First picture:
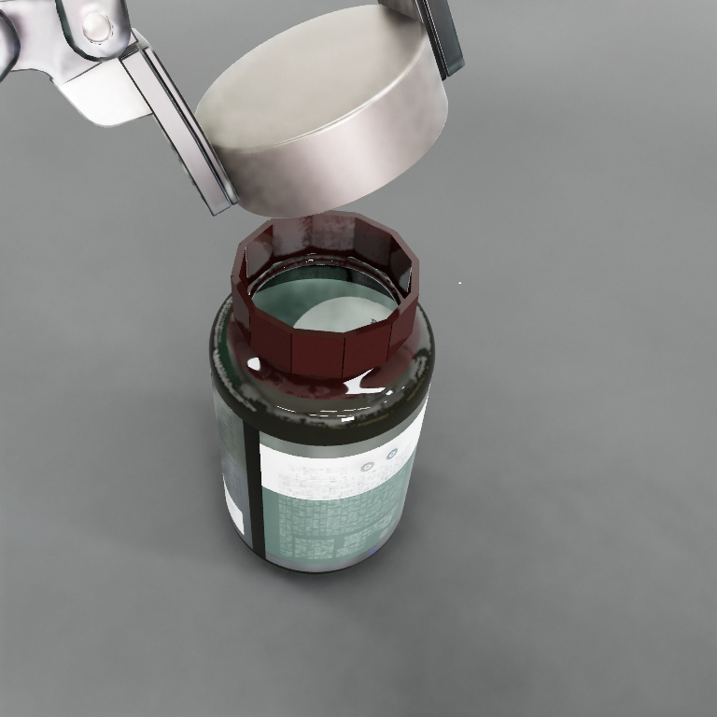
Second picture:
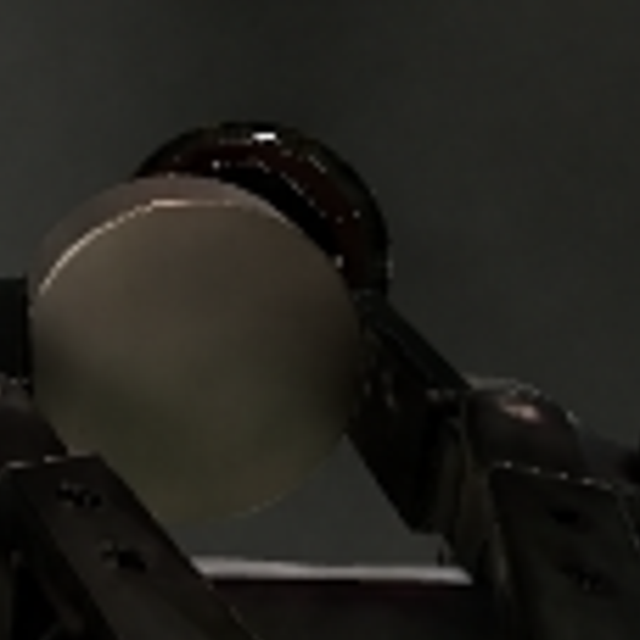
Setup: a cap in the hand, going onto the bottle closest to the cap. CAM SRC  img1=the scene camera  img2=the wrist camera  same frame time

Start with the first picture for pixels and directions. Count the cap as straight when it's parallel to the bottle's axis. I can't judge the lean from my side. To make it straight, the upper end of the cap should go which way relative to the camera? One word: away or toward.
toward

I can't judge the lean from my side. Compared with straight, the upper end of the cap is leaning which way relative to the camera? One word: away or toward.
away

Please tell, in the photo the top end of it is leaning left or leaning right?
left

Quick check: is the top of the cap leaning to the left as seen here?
Yes.

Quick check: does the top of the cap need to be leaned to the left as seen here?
No.

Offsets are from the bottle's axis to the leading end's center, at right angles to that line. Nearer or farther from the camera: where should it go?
nearer
